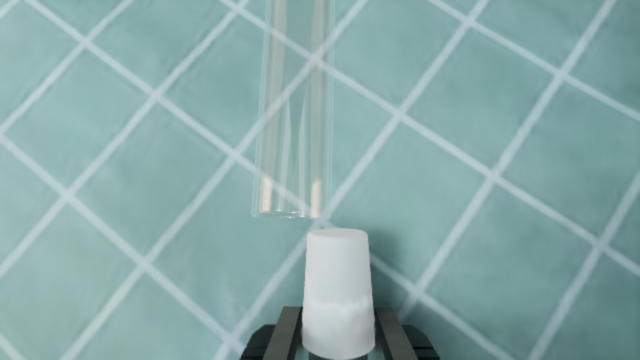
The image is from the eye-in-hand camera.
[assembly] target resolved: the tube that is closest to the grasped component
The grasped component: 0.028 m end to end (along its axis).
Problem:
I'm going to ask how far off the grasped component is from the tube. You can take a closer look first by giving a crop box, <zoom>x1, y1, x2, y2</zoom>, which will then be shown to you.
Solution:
<zoom>200, 80, 480, 360</zoom>
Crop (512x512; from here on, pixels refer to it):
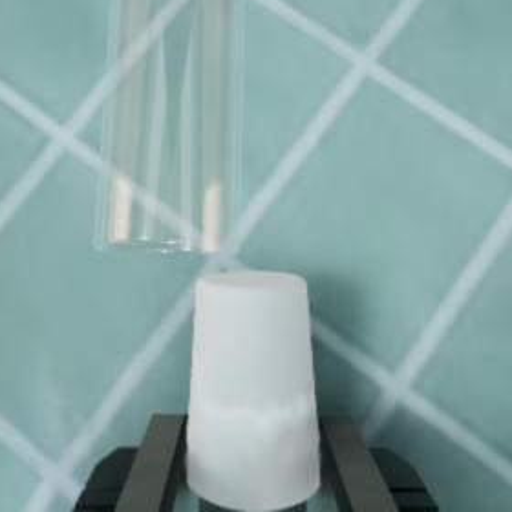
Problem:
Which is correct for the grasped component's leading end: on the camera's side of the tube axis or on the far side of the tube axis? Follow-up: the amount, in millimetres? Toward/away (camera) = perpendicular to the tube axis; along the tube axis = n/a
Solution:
Unclear from this view: probably between 0.0 mm and 11.0 mm to the far side. I'd look again from closer, or from another side.
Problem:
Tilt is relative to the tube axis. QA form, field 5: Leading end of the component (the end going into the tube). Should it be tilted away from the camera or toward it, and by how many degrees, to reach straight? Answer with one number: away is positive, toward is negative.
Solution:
10°
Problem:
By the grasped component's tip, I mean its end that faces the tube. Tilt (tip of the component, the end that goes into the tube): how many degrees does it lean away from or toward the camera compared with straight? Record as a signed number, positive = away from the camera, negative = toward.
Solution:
-10°
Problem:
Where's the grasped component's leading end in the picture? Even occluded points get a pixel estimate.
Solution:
(251, 277)
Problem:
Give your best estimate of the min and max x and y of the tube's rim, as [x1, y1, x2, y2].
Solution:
[100, 245, 233, 254]
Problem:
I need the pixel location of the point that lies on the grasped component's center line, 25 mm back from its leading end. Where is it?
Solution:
(252, 452)
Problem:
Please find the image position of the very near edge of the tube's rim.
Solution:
(161, 245)
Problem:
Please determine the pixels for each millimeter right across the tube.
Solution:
7.3
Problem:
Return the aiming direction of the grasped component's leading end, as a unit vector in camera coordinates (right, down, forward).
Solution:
[-0.01, -1.00, 0.02]
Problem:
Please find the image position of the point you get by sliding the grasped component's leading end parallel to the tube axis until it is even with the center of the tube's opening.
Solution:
(251, 254)
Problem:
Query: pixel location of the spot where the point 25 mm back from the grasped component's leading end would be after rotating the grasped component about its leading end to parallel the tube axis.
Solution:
(248, 464)
